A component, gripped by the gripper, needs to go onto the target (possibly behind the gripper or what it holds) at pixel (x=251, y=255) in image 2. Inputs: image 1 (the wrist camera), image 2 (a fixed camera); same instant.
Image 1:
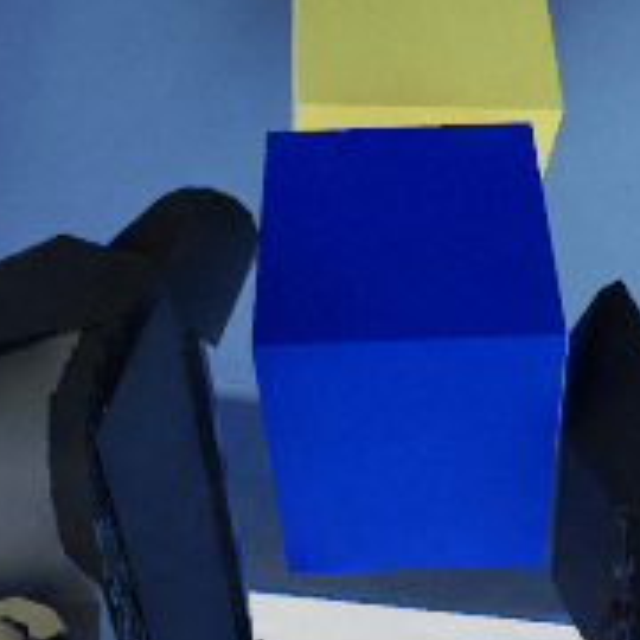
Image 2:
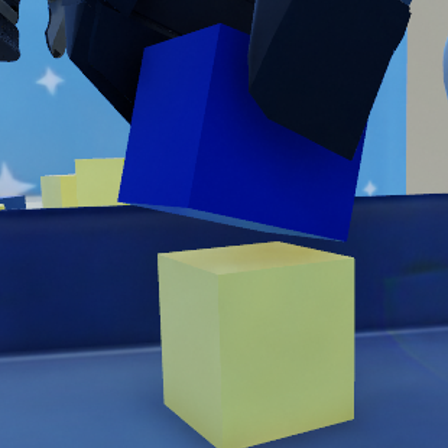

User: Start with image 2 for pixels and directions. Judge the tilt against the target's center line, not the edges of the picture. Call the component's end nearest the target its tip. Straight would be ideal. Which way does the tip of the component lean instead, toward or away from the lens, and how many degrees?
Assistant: Toward the lens, 9°
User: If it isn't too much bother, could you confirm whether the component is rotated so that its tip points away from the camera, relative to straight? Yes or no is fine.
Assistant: No
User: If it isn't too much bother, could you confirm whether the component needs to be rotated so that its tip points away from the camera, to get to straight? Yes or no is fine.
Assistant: Yes
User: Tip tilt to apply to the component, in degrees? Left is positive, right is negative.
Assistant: -12°
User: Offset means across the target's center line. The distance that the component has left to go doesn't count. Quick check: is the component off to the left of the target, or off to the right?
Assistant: It's off to the left.
